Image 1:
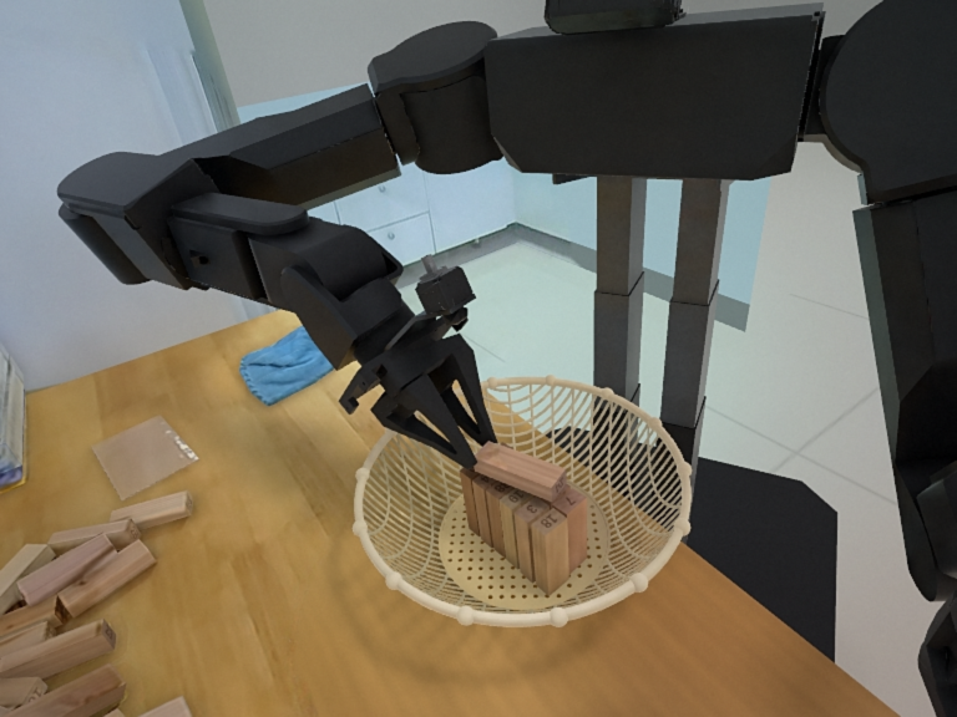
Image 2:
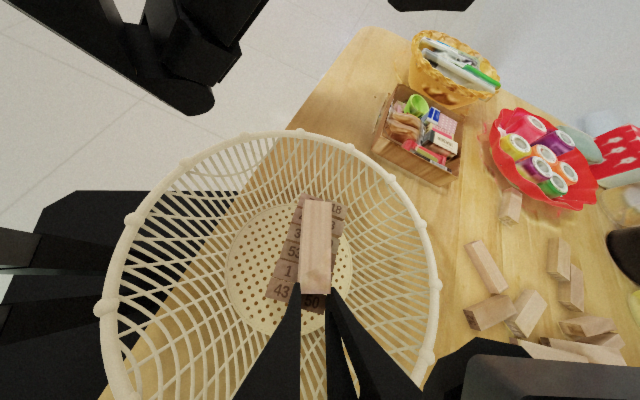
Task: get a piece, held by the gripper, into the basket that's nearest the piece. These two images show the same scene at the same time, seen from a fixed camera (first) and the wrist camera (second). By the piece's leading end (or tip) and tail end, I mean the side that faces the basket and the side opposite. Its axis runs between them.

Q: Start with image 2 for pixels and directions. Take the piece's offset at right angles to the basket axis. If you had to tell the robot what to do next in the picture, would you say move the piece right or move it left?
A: I'd say move it left.

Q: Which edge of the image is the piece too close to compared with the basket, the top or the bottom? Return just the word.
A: top
